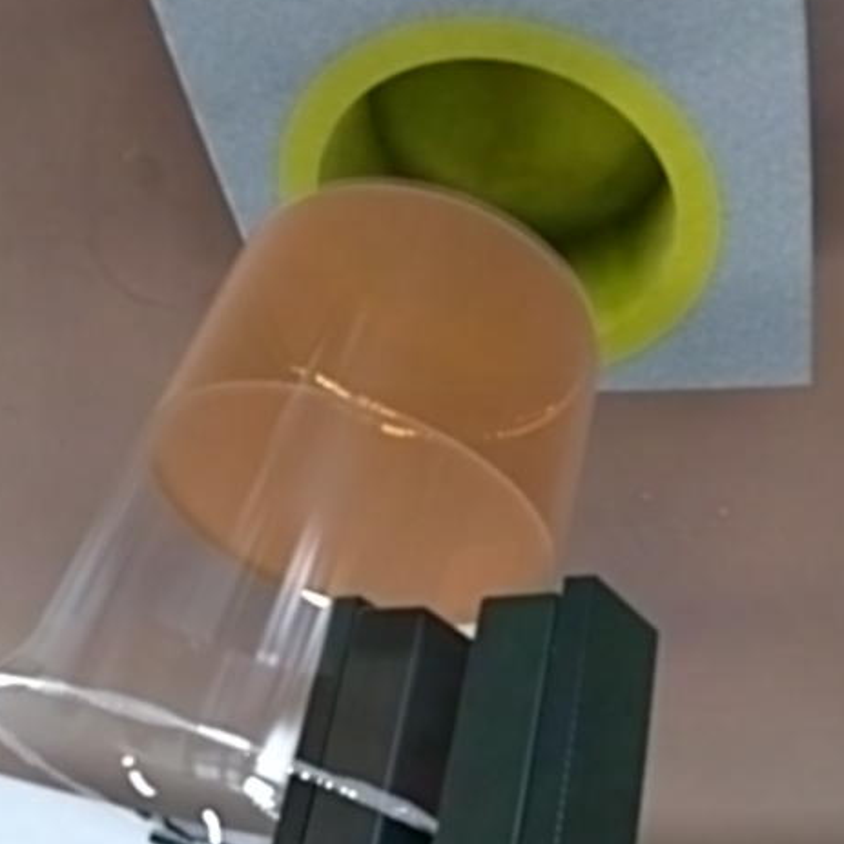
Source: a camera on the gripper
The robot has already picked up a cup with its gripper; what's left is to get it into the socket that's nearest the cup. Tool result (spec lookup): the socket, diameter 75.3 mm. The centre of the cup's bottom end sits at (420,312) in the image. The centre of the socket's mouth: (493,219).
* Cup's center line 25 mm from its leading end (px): (381,416)
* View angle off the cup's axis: 49°
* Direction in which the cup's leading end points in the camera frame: [0.22, -0.63, 0.74]
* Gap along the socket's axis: 29 mm
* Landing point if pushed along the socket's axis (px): (452,218)
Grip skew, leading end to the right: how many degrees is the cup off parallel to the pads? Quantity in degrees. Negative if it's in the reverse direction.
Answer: 1
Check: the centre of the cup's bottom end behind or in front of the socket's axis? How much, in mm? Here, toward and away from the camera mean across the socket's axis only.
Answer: 3 mm behind
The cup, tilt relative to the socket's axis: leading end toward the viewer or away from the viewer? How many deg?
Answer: 4° toward
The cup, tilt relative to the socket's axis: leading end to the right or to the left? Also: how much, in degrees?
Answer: 2° right
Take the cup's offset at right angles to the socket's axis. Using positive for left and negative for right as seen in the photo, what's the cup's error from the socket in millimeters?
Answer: +8 mm
